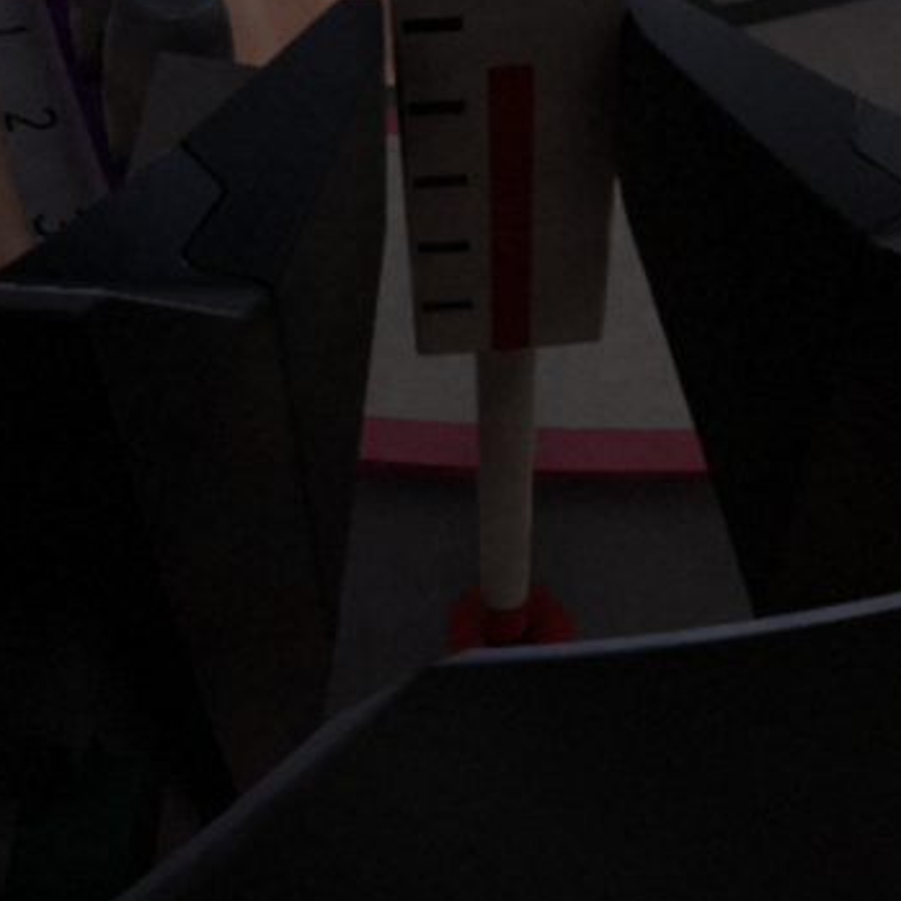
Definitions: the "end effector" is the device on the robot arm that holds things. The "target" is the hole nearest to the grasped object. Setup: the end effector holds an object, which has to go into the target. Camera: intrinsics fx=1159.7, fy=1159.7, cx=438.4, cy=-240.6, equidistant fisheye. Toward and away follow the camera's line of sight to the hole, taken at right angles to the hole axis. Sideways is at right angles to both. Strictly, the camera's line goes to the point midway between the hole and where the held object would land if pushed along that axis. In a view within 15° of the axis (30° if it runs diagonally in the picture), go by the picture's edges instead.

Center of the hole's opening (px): [510, 631]
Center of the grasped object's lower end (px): [504, 633]
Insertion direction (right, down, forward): [-0.18, 0.90, 0.40]
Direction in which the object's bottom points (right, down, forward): [0.04, 0.92, 0.38]
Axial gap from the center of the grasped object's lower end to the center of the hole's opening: 7 mm
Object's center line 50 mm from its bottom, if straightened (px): [588, 494]
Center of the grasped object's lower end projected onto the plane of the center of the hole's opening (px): [495, 647]

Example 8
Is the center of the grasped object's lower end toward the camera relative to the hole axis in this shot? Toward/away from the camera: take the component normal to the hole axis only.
Yes

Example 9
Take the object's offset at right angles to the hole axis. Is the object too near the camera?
Yes

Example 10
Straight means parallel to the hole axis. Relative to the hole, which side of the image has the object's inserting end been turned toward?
Right
